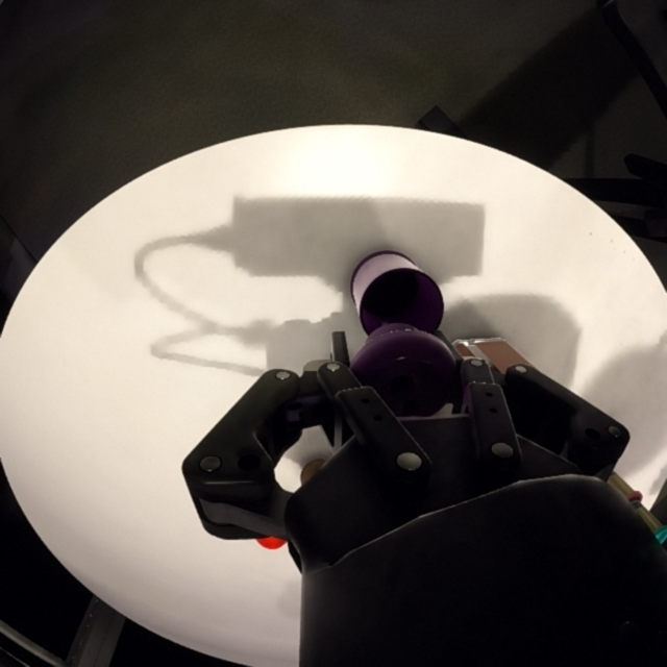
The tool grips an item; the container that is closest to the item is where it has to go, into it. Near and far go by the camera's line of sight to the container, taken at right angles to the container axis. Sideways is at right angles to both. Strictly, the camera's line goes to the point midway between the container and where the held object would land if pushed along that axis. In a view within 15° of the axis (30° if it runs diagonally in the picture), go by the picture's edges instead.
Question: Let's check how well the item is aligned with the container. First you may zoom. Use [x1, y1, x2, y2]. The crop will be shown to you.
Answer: [330, 220, 530, 420]
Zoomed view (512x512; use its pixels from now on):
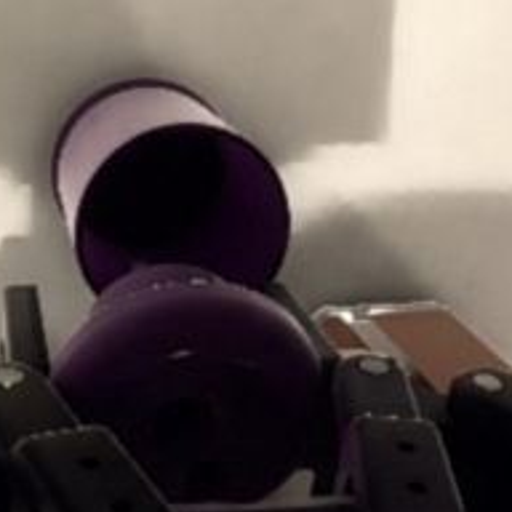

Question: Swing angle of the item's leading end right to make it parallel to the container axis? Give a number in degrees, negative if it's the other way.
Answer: -6

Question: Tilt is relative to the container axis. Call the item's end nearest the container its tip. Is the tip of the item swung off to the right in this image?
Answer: Yes.

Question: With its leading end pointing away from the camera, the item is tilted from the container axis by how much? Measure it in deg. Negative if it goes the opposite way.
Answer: -11

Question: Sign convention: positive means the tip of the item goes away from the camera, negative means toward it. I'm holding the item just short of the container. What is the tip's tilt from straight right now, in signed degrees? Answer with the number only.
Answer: -11

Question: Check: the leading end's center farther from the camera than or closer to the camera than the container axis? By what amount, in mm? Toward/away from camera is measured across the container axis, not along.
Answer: farther, 8.7 mm

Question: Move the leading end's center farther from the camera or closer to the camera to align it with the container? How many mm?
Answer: closer, 8.7 mm

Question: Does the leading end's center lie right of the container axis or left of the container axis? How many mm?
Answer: left, 12.2 mm

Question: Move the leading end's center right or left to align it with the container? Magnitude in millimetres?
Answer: right, 12.2 mm

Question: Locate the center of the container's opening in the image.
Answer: [185, 232]

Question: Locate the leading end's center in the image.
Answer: [163, 332]

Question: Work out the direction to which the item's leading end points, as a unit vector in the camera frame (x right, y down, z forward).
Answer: [-0.02, -0.55, 0.83]

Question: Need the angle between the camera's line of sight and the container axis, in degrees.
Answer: 21°

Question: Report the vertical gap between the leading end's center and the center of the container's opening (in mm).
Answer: 16.1 mm

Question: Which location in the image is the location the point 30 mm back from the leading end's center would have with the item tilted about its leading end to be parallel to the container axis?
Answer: [197, 413]

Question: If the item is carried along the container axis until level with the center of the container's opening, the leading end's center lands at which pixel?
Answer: [149, 299]
